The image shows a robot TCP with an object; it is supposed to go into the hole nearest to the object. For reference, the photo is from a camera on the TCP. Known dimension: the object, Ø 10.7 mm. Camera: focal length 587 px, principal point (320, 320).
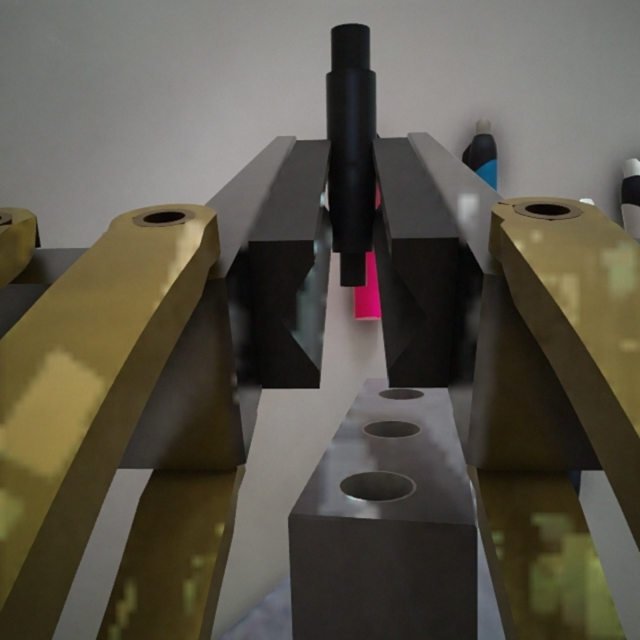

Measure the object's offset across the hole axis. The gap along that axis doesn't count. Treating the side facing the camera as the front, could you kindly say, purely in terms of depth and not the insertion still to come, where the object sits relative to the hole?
Behind it
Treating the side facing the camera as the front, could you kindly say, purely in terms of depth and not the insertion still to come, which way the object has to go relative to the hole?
Toward the front
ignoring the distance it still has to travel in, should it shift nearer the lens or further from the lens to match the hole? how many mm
nearer the lens, 6.4 mm
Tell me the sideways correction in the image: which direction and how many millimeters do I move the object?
Right, 7.8 mm
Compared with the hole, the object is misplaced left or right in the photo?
Left
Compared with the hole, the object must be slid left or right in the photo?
Right
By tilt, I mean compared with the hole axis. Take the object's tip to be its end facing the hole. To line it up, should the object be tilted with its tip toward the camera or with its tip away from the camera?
Tilt it 2° with its tip toward the camera.
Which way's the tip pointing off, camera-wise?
Away from the camera.
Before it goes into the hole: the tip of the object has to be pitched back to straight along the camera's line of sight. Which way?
Toward the lens
